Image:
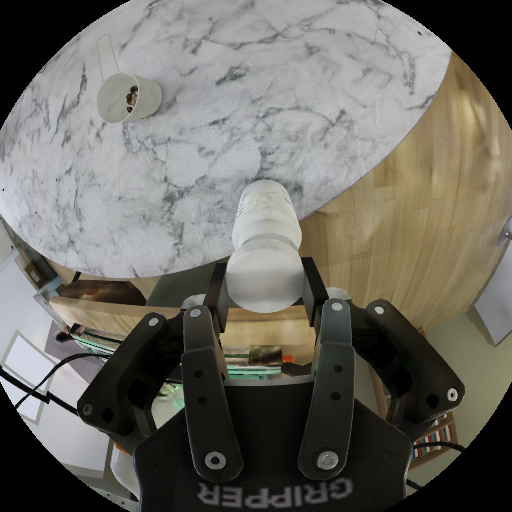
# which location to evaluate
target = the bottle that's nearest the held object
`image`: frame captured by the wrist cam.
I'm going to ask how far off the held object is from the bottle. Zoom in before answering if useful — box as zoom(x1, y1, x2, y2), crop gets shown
zoom(210, 230, 340, 360)
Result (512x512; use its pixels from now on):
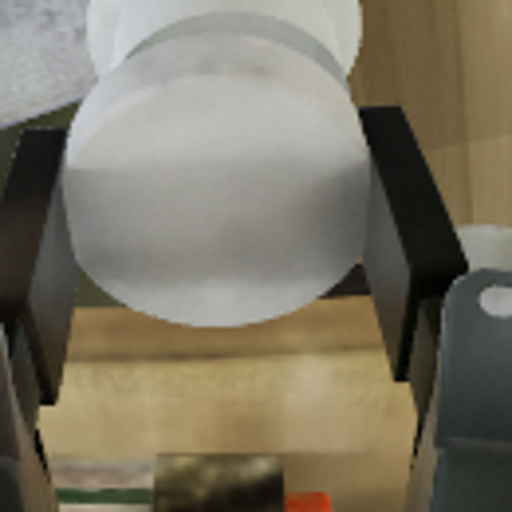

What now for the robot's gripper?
Tilt the held object's tail end 8° farther from the camera, pivoting on its leading end. Move the held object 2.3 mm right and 1.6 mm closer to the camera. Then push it straight on.

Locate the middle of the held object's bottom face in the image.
(216,167)

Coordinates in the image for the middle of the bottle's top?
(229,115)

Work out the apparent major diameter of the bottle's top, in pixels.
245 px

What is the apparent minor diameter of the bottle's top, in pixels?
188 px

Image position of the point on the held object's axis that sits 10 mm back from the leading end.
(217,207)

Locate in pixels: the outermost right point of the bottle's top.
(351,111)

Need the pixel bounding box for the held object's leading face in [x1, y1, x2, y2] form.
[67, 32, 364, 276]

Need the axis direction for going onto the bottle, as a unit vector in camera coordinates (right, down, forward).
[0.02, -0.63, 0.78]

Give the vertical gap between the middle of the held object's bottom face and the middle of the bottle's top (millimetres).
10.6 mm

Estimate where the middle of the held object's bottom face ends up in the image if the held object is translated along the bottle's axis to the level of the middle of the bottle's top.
(215,123)

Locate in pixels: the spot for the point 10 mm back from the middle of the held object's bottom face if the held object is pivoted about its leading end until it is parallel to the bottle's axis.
(217,214)
